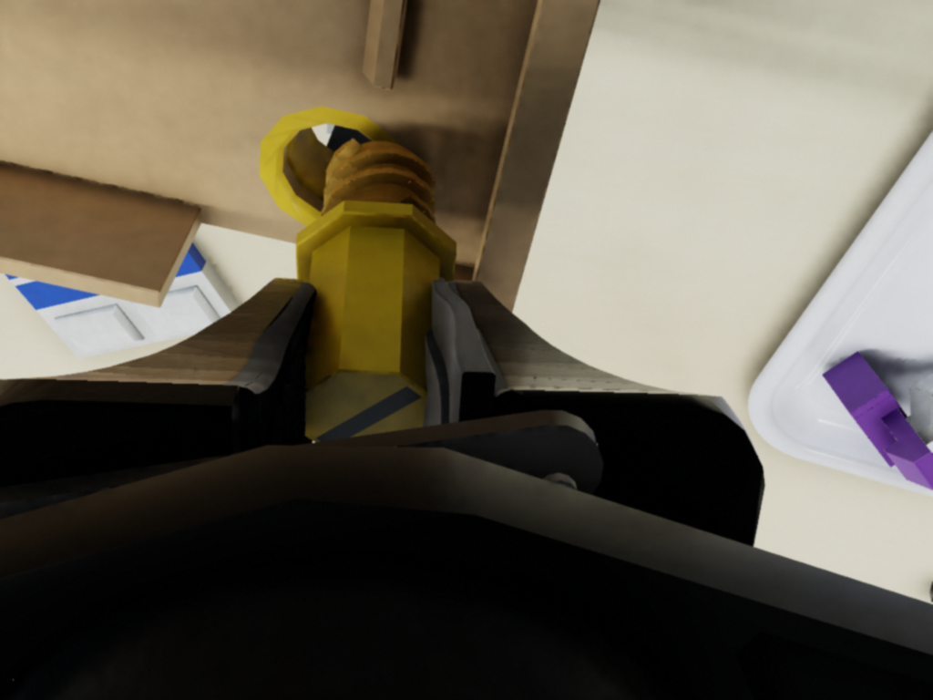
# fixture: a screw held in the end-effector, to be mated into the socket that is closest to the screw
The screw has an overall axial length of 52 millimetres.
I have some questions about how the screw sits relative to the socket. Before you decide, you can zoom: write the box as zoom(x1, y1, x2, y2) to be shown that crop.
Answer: zoom(130, 40, 630, 540)
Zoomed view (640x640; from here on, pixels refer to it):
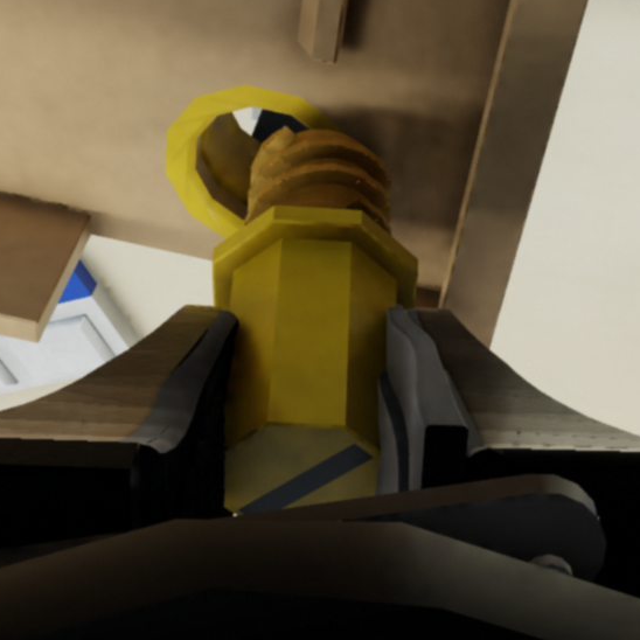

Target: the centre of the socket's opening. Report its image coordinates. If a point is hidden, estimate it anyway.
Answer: (264, 173)

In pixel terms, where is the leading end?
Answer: (321, 171)

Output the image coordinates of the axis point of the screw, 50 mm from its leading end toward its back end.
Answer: (305, 468)

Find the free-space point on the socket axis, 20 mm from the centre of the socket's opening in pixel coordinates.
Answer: (229, 268)

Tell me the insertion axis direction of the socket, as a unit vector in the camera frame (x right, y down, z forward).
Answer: [0.14, -0.71, 0.69]

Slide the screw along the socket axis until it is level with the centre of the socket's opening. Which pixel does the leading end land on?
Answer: (326, 154)

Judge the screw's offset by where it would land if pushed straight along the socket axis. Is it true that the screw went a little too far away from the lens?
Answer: No

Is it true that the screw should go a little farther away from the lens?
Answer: Yes

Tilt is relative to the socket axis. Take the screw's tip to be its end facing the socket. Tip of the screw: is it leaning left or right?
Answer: Left.

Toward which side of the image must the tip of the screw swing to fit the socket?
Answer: Right
